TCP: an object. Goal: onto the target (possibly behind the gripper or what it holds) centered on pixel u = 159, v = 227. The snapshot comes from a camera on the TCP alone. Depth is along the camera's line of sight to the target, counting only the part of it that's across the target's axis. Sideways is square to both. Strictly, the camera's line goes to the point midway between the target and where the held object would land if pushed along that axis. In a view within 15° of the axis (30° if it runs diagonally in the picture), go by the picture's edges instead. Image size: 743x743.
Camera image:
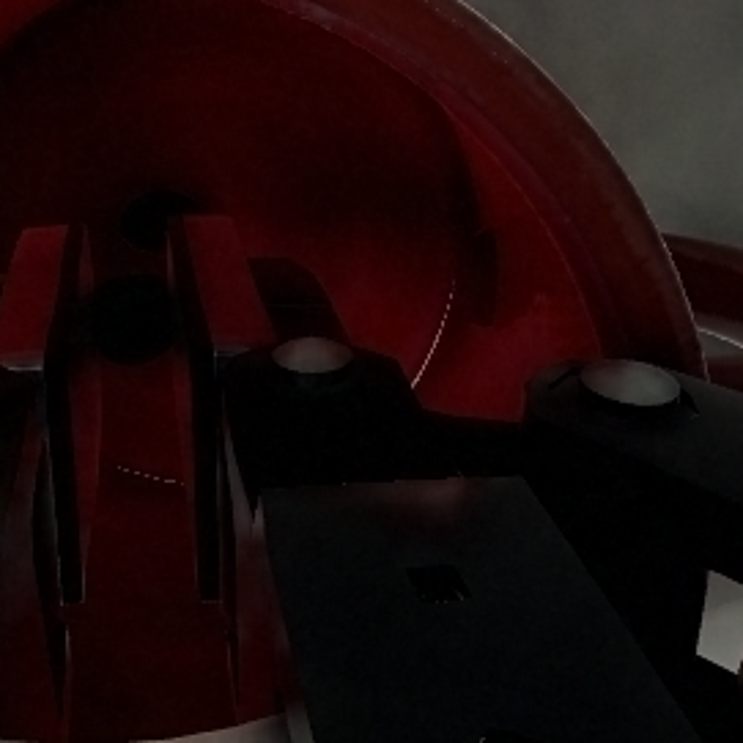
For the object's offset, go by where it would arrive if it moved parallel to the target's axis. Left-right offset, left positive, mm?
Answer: -2 mm
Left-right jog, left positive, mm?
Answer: 2 mm
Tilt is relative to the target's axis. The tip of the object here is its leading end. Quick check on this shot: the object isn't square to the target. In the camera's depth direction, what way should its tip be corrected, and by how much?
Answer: Toward the camera, 11°
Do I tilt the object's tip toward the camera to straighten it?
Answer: Yes.
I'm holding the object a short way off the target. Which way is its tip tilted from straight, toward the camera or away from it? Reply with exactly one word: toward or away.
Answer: away
